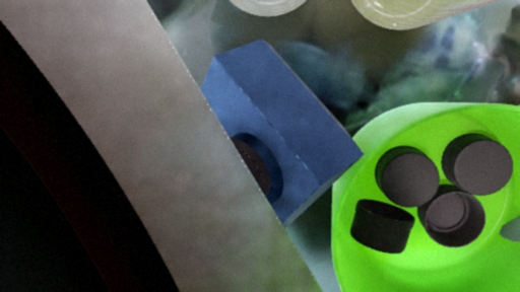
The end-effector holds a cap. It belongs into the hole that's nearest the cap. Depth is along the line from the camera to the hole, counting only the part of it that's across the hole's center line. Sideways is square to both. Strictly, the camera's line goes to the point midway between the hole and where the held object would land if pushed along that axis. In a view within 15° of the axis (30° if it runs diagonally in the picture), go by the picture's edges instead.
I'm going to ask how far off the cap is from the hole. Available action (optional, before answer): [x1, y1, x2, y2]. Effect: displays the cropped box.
[180, 60, 360, 240]
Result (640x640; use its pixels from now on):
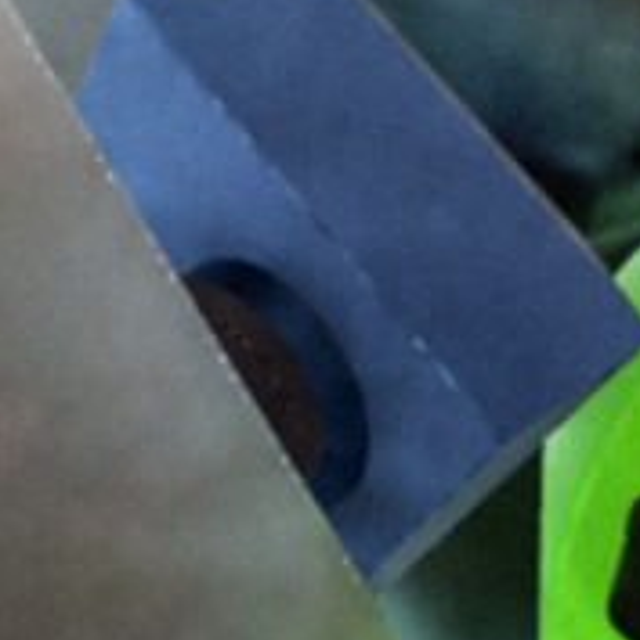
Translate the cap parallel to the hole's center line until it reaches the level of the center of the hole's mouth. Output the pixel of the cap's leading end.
(253, 361)
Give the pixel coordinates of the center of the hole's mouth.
(265, 386)
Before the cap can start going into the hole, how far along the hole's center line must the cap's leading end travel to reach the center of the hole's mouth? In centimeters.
0.87 cm
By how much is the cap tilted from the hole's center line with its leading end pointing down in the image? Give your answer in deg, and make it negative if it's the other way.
-11
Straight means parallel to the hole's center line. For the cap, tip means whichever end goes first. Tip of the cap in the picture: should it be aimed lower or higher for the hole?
lower
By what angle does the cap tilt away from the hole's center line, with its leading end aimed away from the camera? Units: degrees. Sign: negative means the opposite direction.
9
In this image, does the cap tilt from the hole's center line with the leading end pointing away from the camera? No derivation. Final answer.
Yes
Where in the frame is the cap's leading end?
(201, 391)
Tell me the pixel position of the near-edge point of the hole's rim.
(339, 344)
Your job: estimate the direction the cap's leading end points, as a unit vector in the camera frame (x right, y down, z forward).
[0.50, -0.50, 0.71]
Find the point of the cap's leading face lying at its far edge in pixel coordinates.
(128, 440)
